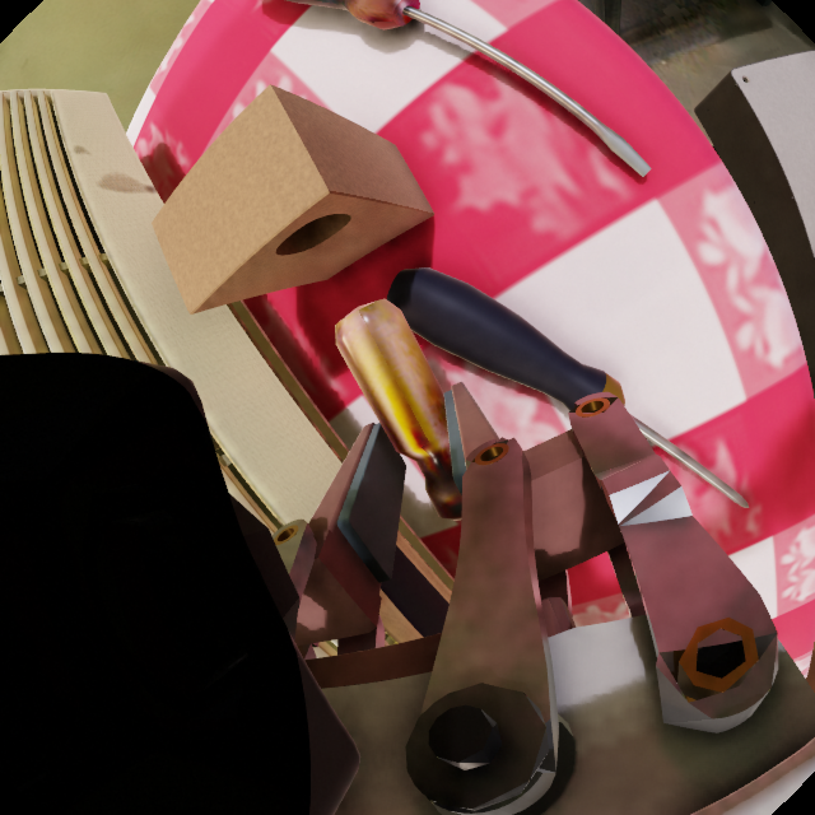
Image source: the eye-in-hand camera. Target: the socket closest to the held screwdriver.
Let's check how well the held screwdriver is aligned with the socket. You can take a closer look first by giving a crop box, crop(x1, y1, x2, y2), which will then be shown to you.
crop(220, 160, 560, 500)
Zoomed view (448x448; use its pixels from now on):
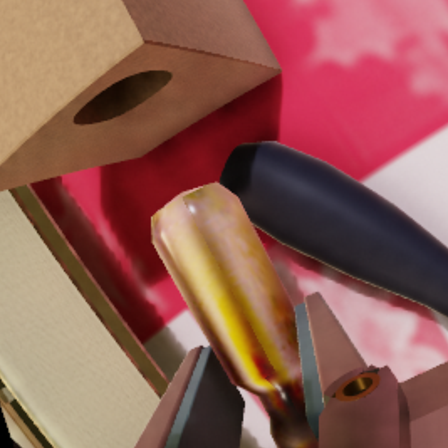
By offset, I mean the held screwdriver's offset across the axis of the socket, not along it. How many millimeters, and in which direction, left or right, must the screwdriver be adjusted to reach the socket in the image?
1.8 mm, left
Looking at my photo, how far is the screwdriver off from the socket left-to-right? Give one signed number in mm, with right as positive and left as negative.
+1.8 mm
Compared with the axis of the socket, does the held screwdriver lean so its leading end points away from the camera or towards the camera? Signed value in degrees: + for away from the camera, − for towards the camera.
1
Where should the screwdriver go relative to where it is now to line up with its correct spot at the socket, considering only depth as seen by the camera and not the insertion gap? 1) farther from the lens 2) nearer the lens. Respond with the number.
2
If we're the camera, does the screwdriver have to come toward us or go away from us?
toward us
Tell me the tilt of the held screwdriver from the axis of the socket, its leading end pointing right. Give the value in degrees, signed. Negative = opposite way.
-1
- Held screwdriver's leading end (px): [180, 193]
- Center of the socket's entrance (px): [123, 98]
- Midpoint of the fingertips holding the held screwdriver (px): [269, 358]
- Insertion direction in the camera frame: [-0.45, -0.87, -0.22]
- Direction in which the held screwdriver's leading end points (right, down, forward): [-0.47, -0.86, -0.20]
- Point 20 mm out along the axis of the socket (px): [161, 172]
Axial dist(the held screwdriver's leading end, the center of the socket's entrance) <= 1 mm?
No
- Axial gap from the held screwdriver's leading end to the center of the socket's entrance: 25.4 mm
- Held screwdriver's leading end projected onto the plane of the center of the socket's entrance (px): [136, 107]
